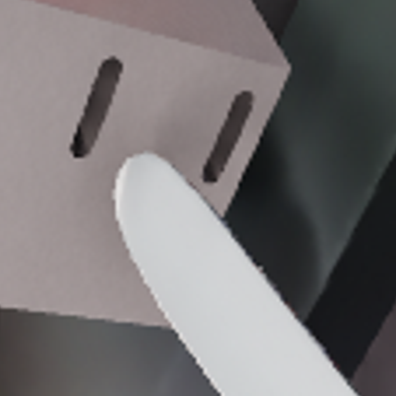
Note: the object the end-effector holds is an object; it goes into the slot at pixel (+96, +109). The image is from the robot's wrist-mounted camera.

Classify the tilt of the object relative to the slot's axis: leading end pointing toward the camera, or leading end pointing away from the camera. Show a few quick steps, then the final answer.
Leading end at (124, 173)
30 mm back along its center line: (205, 283)
If it were straight, that would be at (170, 286)
The difference has a component of 11.8 px away from the camera
At about 4.8 px/mm, that's 11.8 / 4.8 = 2.5 mm
Its rear end leans asin(2.5 / 30) = 5° that way, so its leading end points toward the camera
Answer: toward

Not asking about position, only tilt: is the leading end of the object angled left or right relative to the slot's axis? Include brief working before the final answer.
Leading end at (124, 173)
30 mm back along its center line: (205, 283)
If it were straight, that would be at (170, 286)
The difference has a component of 34.5 px right
At about 6.5 px/mm, that's 34.5 / 6.5 = 5.3 mm
Its rear end leans asin(5.3 / 30) = 10° that way, so its leading end points left
Answer: left

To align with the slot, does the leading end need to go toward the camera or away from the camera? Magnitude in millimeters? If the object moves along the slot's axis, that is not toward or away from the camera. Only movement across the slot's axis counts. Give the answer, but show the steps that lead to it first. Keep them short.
Leading end at (124, 173), slot at (96, 109)
Gap along the axis ≈ 6.8 mm
Pushed straight in, it lands at (115, 150)
Its miss has a component of 45.1 px away from the camera
Scale that way ≈ 5.04 px/mm
Offset = 45.1 / 5.04 = 8.9 mm
Answer: toward, 8.9 mm

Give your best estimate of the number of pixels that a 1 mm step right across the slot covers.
6.1
